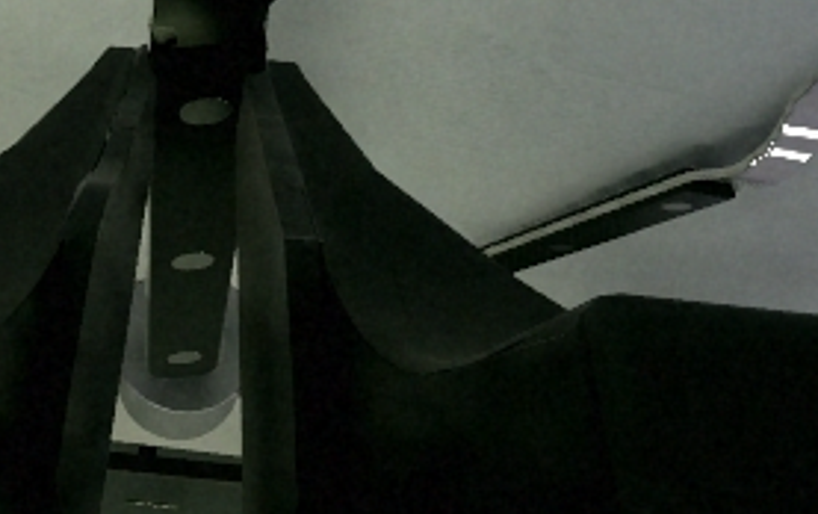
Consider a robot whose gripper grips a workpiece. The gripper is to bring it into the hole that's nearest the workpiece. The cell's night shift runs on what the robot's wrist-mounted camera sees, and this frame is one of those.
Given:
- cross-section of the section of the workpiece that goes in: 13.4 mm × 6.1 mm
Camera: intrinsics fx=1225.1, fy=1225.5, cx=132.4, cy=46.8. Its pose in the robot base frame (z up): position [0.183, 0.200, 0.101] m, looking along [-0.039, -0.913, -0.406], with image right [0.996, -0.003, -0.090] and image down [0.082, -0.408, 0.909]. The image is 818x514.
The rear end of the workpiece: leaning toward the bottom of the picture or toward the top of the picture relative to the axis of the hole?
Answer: Up
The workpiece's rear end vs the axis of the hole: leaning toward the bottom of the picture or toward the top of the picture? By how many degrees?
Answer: Up, 8.1°
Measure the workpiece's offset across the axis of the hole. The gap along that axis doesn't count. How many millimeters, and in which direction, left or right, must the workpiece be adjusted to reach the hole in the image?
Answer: 1.2 mm, right
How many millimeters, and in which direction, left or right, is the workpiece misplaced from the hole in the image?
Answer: 1.2 mm, left
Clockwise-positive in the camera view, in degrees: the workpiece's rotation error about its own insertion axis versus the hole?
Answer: -10.8°
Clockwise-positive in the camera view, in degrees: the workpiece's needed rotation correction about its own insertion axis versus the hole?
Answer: 10.8°
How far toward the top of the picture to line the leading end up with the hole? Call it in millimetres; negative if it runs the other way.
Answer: 5.8
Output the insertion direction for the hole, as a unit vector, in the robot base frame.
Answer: [0.00, -1.00, 0.00]
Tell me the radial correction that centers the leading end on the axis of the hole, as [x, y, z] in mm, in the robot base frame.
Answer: [0.6, 0.0, -5.9]
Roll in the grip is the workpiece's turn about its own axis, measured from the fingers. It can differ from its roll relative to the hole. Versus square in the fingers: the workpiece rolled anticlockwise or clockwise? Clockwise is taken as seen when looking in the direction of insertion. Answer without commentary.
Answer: Anticlockwise
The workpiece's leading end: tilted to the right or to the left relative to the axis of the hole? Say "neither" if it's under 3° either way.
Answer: neither
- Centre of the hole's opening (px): (185, 338)
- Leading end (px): (180, 365)
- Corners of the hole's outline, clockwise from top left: (147, 312), (226, 320), (224, 363), (143, 355)
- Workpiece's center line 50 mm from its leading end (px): (189, 266)
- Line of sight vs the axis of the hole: 11.0°
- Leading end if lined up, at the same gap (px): (186, 335)
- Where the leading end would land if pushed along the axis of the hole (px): (179, 368)
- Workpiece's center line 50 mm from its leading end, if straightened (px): (191, 310)
